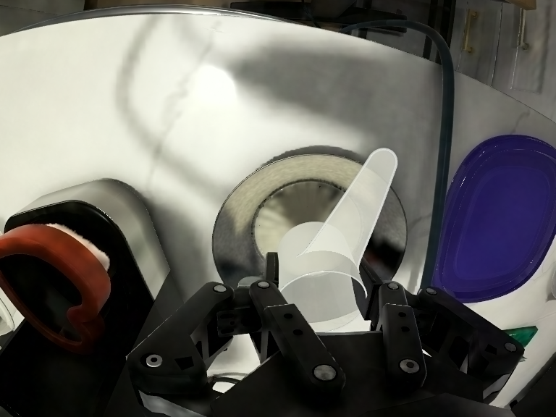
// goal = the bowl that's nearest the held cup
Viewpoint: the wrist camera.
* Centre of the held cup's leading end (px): (311, 249)
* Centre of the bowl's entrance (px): (312, 253)
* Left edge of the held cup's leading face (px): (278, 255)
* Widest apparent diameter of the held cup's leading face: 67 px
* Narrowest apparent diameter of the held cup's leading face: 53 px
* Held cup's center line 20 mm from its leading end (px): (315, 270)
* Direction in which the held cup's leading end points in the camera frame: [-0.01, -0.49, 0.87]
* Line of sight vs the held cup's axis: 38°
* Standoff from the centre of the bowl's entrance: 4.5 mm
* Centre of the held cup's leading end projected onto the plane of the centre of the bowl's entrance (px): (311, 245)
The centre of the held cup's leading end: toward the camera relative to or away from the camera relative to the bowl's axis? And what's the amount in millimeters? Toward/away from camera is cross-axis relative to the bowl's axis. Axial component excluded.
6.2 mm toward
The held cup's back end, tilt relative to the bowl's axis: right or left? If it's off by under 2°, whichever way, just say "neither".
neither
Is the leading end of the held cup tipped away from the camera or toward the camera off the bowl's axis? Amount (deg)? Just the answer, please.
5° toward
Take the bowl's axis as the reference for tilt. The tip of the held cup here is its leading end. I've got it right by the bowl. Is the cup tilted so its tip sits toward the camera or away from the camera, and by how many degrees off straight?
Tip toward the camera, 5°
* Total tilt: 5°
